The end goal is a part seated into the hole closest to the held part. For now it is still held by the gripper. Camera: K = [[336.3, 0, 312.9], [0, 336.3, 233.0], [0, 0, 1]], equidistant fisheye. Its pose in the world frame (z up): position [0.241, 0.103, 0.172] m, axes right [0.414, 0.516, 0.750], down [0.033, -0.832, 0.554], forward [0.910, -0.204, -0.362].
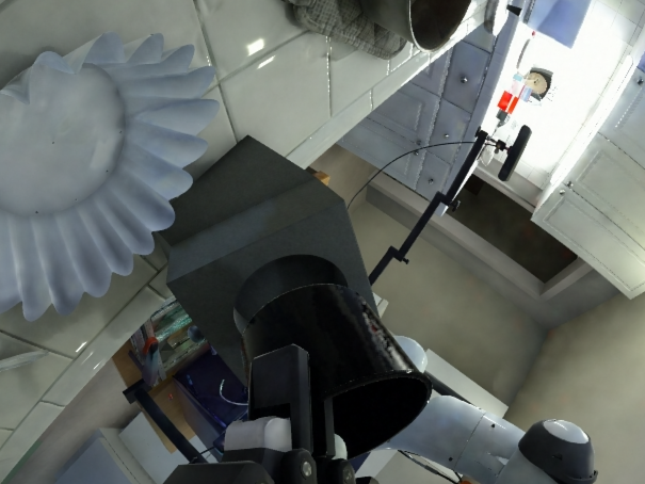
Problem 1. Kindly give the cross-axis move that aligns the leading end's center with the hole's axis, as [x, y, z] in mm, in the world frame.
[4.5, -5.4, 3.7]

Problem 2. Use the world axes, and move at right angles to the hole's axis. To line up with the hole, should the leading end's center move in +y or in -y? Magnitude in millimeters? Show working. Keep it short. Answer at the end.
Move right ≈ -0.4 mm, along [0.49, 0.77, 0.41]
Move away from the camera ≈ 7.9 mm, along [0.59, -0.64, 0.49]
y: -0.4 × 0.77 + 7.9 × -0.64 = -5.4 mm
Answer: -y, 5.4 mm

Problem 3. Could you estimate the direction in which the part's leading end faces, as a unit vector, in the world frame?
[0.59, 0.07, -0.81]

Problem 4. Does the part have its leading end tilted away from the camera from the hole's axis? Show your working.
If it were straight, the part would be seen about 45° from end-on
It's seen about 50° from end-on
Its tail end leans 50 - 45 = 5° away from the camera, so its leading end points towards the camera
Answer: No

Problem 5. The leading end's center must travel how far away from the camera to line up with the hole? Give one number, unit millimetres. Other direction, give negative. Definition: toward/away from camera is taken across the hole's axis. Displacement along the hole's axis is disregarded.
7.9

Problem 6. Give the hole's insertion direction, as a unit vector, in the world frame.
[0.64, 0.00, -0.77]

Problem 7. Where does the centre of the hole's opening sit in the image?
[293, 307]

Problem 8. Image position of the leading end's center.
[306, 333]

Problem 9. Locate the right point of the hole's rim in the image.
[347, 283]

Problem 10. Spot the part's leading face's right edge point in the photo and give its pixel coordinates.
[364, 306]

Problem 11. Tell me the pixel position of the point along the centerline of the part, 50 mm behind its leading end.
[342, 412]

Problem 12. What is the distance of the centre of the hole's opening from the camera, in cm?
20.9 cm

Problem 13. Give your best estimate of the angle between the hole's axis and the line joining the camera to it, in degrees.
40°

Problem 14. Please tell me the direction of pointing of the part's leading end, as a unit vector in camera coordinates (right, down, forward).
[-0.32, -0.48, 0.81]

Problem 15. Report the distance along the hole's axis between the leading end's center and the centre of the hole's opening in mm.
33.7 mm

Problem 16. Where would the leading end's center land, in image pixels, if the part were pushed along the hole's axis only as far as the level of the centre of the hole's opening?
[289, 298]
